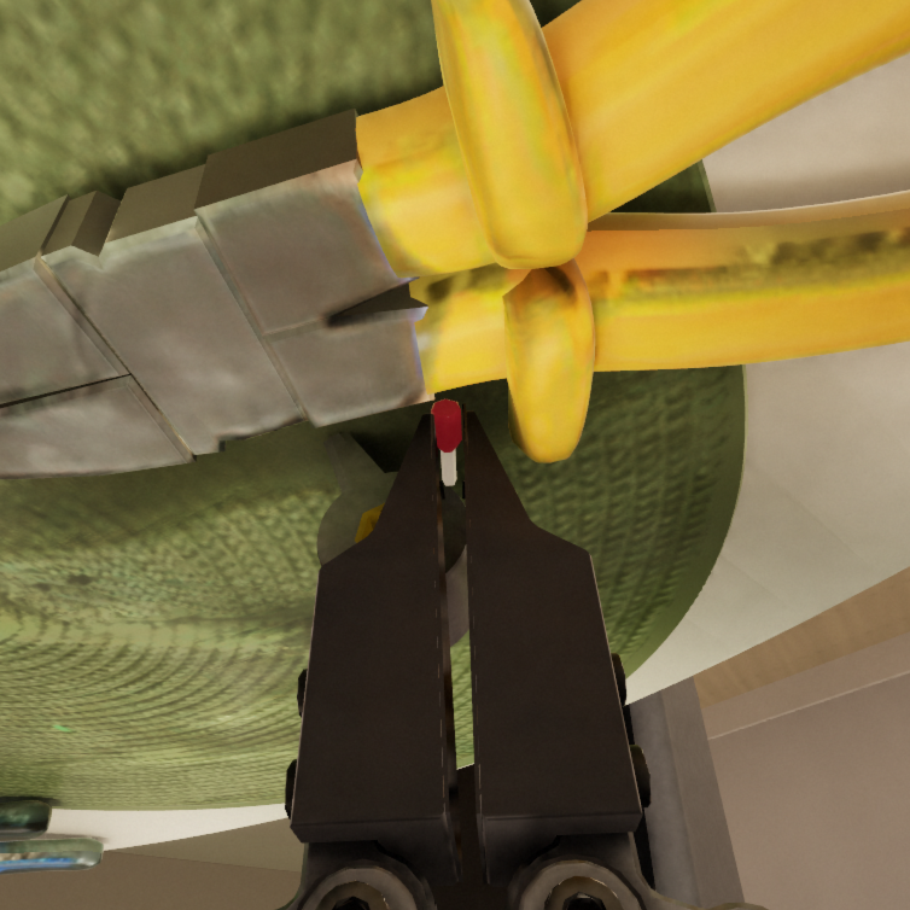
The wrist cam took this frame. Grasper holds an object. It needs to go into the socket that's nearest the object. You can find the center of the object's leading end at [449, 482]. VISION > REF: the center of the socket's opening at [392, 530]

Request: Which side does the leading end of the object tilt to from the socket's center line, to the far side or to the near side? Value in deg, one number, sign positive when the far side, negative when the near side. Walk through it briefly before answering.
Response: If it were straight, the object would be seen about 40° from end-on
It's seen about 43° from end-on
Its back end leans 43 - 40 = 3° to the far side, so its leading end points to the near side
Answer: -3

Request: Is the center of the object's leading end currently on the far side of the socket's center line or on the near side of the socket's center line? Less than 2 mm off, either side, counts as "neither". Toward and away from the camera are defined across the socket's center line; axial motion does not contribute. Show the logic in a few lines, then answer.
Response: Leading end at [449, 482], socket at [392, 530]
Gap along the axis ≈ 1.4 mm
Pushed straight in, it lands at [450, 488]
Its miss has a component of 27.8 px to the far side
Scale that way ≈ 4.97 px/mm
Offset = 27.8 / 4.97 = 5.6 mm
Answer: far side

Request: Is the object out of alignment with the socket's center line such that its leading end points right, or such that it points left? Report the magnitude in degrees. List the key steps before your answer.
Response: Leading end at [449, 482]
10 mm back along its center line: [446, 436]
If it were straight, that would be at [441, 439]
The difference has a component of 5.5 px right
At about 6.77 px/mm, that's 5.5 / 6.77 = 0.8 mm
Its back end leans asin(0.8 / 10) = 5° that way, so its leading end points left
Answer: left, 5°

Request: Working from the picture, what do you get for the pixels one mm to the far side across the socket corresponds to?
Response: 5.1

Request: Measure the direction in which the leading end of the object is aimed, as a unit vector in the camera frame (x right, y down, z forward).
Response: [0.06, 0.65, 0.75]
